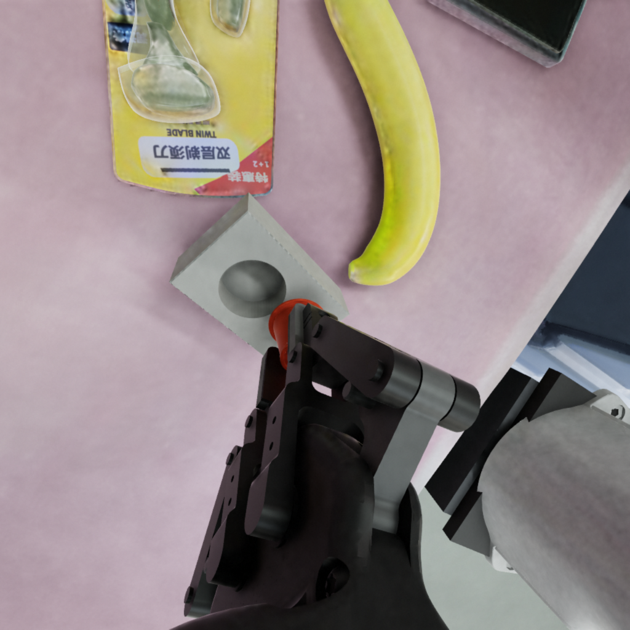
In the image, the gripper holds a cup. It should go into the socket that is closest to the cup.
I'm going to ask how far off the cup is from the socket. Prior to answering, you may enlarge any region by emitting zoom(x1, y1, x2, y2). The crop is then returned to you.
zoom(160, 170, 410, 420)
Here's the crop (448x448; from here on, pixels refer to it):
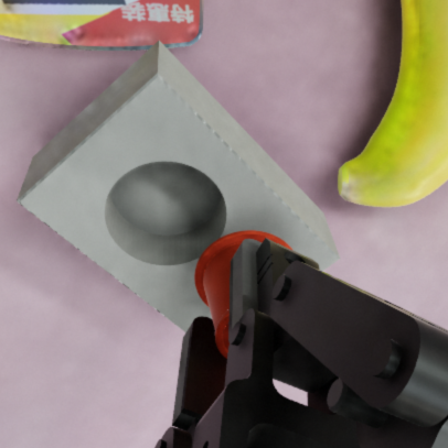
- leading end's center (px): [247, 274]
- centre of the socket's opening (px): [166, 215]
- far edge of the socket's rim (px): [172, 265]
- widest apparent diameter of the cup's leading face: 106 px
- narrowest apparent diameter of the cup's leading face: 86 px
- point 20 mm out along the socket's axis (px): [166, 254]
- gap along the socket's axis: 7.7 mm
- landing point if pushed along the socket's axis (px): [245, 259]
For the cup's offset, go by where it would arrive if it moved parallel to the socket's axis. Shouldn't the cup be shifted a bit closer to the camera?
Yes
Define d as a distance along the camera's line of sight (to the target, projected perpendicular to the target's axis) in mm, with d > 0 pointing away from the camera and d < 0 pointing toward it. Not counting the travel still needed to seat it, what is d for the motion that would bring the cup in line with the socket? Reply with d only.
-17.3
